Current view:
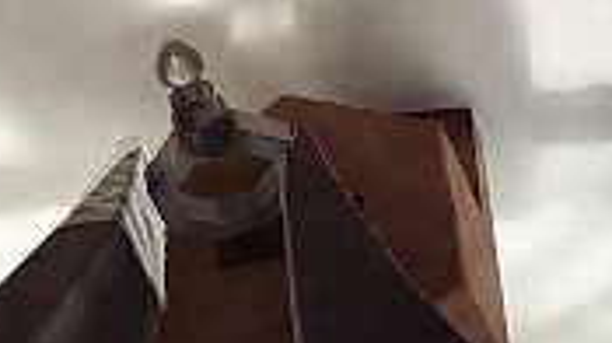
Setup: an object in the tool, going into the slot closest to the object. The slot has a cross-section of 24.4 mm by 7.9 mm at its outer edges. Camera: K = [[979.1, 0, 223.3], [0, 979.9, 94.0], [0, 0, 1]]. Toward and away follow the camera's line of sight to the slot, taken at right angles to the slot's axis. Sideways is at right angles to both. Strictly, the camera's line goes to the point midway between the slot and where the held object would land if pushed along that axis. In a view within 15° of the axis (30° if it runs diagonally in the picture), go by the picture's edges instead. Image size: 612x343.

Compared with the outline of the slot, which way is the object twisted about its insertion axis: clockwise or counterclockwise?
It's twisted counterclockwise.
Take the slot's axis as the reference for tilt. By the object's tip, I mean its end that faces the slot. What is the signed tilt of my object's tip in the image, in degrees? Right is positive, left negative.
-9°
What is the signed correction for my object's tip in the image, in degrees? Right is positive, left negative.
9°
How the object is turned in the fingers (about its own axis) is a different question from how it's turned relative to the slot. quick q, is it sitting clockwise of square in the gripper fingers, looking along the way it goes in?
no
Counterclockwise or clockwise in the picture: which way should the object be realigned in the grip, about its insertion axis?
clockwise
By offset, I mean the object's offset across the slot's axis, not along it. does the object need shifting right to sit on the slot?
yes
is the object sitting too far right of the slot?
no
